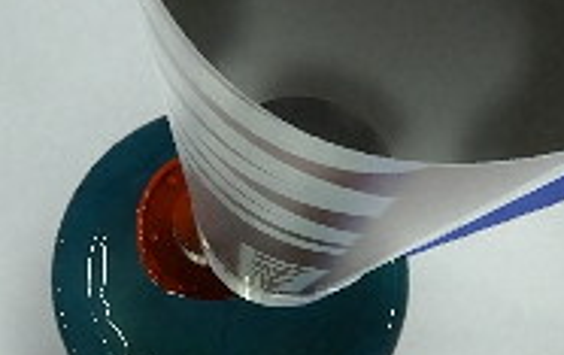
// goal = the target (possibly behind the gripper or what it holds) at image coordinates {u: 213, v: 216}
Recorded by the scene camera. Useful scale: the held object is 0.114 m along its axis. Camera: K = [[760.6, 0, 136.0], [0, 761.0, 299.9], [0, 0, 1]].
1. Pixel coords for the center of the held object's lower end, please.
(282, 224)

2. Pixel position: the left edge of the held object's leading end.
(199, 225)

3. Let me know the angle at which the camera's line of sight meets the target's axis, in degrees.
8

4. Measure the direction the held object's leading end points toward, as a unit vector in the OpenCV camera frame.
[0.12, 0.05, 0.99]

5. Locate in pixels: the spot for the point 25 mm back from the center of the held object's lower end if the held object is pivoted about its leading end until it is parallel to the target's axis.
(310, 178)

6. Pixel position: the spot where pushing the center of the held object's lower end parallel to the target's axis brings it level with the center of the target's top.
(280, 226)

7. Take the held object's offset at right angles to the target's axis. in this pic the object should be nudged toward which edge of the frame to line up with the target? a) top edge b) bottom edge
a

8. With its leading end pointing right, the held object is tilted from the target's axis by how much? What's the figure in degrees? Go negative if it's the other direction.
+1

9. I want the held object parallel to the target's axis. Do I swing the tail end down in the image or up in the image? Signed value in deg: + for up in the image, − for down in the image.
-1

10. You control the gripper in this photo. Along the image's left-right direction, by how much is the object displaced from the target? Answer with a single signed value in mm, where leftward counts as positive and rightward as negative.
-7.4 mm
